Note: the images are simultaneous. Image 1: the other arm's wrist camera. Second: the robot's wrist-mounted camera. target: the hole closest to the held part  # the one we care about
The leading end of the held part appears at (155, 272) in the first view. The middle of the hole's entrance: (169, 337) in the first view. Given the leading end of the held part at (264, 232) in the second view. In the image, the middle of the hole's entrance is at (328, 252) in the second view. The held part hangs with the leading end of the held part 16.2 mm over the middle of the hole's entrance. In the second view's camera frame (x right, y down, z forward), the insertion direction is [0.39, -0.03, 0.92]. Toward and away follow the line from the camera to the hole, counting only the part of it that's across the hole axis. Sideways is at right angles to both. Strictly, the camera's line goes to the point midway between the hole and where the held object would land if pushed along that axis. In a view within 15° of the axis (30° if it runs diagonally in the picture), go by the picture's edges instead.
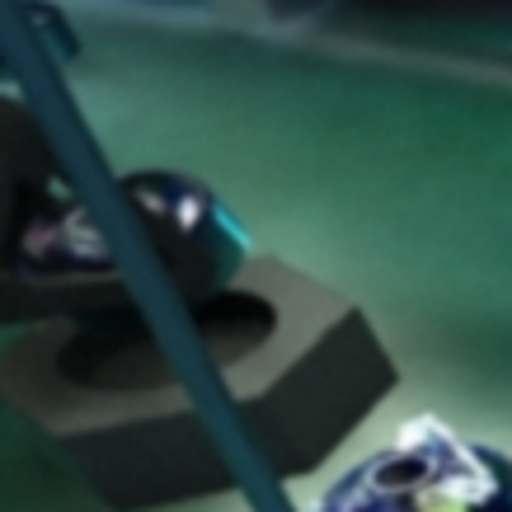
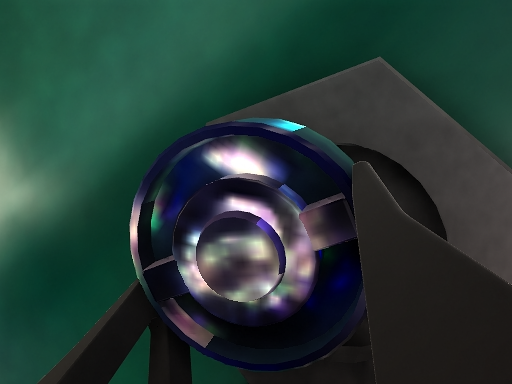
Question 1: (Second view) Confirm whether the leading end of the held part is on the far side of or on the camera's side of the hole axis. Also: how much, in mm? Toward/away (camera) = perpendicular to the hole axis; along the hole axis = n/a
9.8 mm to the far side
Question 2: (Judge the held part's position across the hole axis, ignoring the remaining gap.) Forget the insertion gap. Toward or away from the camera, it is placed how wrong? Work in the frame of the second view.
Too far away from the camera
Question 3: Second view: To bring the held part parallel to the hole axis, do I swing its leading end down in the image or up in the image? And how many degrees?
11 deg down
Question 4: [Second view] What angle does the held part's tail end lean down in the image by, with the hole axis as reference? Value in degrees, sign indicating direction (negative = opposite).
11
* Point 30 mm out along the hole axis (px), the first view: (113, 259)
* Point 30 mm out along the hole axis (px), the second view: (299, 272)
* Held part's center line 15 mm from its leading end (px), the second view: (247, 249)
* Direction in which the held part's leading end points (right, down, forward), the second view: [0.31, -0.21, 0.93]
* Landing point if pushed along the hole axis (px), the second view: (283, 226)
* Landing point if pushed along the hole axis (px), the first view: (184, 313)
